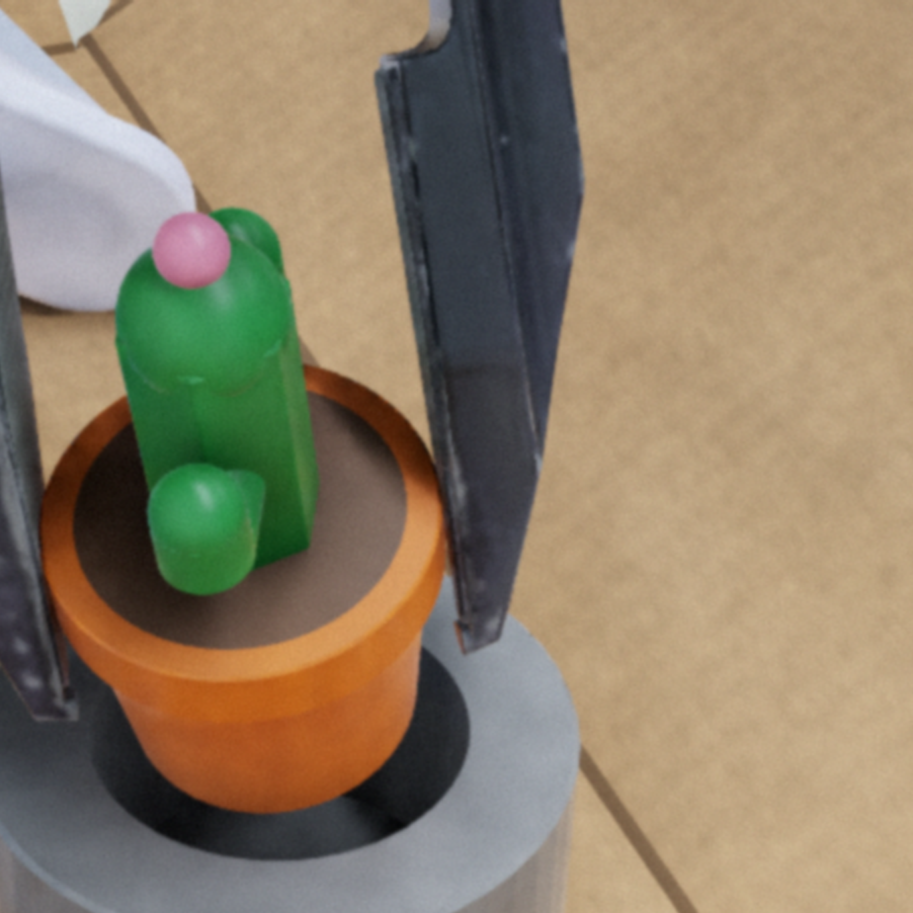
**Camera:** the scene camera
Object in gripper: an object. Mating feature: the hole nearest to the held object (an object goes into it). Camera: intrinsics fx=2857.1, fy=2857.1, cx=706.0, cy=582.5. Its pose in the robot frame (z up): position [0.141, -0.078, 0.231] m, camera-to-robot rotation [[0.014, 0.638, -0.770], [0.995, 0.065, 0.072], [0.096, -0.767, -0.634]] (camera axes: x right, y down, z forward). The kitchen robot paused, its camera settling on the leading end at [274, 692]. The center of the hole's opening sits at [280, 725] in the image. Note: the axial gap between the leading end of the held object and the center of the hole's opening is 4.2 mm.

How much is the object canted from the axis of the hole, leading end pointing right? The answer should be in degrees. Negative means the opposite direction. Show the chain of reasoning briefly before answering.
Leading end at [274, 692]
50 mm back along its center line: [211, 357]
If it were straight, that would be at [275, 252]
The difference has a component of 61.8 px left
At about 12.23 px/mm, that's 61.8 / 12.23 = 5.1 mm
Its upper end leans asin(5.1 / 50) = 6° that way, so its leading end points right
=> 6

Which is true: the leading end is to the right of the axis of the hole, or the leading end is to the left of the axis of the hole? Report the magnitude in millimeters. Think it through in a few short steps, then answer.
Leading end at [274, 692], hole at [280, 725]
Gap along the axis ≈ 4.2 mm
Pushed straight in, it lands at [274, 724]
Its miss has a component of 5.8 px left
Scale that way ≈ 10.48 px/mm
Offset = 5.8 / 10.48 = 0.6 mm
=> left, 0.6 mm

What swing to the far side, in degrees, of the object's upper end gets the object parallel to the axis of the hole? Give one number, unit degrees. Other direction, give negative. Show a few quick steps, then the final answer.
If it were straight, the object would be seen about 48° from end-on
It's seen about 34° from end-on
Its upper end leans 48 - 34 = 14° to the near side, so its leading end points to the far side
=> 14

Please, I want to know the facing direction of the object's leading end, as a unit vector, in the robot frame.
[-0.26, 0.08, -0.96]

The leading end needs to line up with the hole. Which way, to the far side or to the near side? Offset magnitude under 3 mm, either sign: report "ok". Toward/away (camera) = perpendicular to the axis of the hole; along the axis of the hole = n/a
ok

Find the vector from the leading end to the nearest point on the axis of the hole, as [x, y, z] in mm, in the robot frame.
[0.1, 0.6, 0.0]

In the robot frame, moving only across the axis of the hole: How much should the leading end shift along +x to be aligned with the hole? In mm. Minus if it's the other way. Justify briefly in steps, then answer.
Move right ≈ 0.6 mm, along [-0.10, 1.00, 0.00]
Move to the far side ≈ -0.1 mm, along [-1.00, -0.10, 0.00]
x: 0.6 × -0.1 + -0.1 × -1.0 = 0.0 mm
=> 0.0

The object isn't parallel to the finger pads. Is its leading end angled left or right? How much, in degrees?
left, 1°

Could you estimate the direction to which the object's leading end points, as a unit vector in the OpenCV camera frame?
[-0.02, 0.57, 0.82]

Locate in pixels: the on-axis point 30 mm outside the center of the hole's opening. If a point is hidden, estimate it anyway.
[281, 479]

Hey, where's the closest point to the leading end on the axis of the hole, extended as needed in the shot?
[280, 693]
